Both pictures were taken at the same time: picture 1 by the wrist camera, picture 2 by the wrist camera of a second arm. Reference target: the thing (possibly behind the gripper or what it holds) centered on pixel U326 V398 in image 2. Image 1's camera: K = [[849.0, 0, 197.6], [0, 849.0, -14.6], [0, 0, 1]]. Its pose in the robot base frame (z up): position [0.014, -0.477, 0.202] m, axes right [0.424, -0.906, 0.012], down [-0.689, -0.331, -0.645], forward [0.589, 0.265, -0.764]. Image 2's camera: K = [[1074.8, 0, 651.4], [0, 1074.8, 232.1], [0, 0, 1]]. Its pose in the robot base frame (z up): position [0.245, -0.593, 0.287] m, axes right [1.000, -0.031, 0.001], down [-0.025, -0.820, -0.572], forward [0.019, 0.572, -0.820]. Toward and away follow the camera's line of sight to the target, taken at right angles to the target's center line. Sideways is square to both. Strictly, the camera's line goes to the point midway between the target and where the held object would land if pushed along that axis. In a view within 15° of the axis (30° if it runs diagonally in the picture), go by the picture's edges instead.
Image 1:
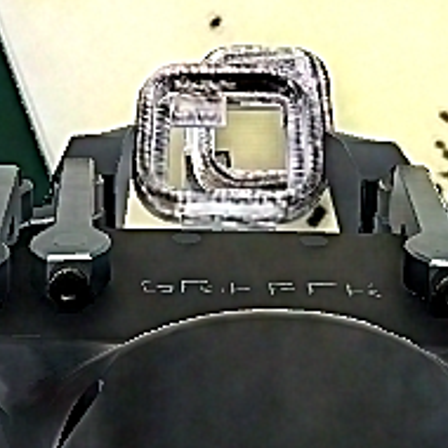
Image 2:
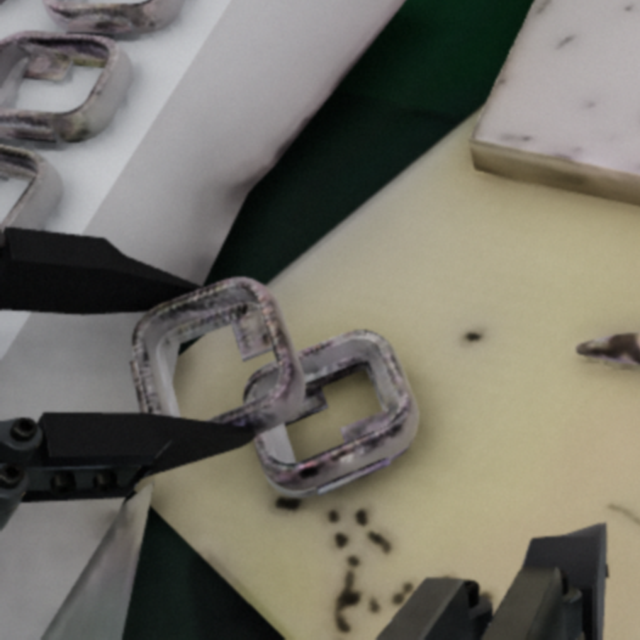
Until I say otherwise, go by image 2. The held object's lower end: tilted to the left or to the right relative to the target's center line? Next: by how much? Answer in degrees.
1° right
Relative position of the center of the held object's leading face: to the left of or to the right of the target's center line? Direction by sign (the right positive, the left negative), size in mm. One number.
-20.7
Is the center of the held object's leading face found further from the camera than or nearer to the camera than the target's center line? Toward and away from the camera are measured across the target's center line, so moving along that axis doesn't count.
further
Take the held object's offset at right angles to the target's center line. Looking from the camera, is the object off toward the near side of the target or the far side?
Far side
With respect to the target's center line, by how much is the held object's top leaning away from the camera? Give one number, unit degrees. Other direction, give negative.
0
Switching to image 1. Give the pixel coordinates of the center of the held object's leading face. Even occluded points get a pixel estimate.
(227, 150)
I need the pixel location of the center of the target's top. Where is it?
(265, 108)
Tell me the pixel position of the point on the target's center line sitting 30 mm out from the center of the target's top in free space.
(273, 50)
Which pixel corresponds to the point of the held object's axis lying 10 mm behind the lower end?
(229, 131)
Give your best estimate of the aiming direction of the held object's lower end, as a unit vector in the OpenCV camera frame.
[-0.02, 0.63, 0.78]
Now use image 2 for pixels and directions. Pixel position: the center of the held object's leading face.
(224, 371)
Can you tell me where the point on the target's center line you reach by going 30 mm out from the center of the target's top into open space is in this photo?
(300, 352)
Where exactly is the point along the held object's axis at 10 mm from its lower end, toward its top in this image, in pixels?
(212, 356)
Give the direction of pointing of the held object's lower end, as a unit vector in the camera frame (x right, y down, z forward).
[0.02, 0.56, 0.83]
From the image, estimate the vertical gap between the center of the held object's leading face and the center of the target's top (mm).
16.6
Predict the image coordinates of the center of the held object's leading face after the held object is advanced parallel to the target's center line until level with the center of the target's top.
(241, 396)
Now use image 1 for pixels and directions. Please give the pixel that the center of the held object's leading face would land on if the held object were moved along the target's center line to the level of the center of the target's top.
(225, 179)
